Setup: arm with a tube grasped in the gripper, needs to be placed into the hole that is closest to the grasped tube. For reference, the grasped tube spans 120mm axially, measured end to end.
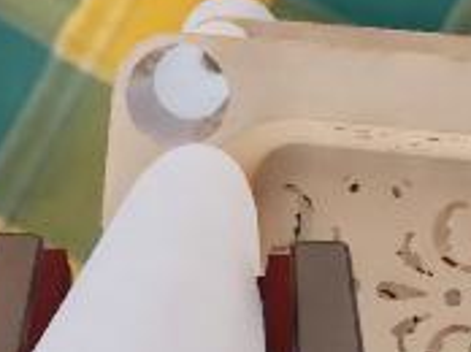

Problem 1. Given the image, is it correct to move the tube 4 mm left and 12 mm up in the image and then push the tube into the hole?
Yes. It's already straight, so go ahead.
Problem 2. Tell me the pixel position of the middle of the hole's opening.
(176, 96)
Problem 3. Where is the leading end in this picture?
(195, 198)
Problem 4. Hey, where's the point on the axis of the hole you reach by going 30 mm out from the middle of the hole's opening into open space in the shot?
(159, 115)
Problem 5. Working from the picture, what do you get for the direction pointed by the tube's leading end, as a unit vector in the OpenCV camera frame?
[0.05, 0.08, 1.00]
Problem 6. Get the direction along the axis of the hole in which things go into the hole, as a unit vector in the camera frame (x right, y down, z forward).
[0.08, 0.08, 0.99]
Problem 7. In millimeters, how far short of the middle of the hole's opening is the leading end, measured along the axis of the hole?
Unclear from nearly end-on: about 17 to 40 mm. A look from the side would help.
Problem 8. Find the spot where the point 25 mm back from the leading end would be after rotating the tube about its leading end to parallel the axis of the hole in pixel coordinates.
(182, 231)
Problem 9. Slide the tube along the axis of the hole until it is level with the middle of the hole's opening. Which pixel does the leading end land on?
(204, 175)
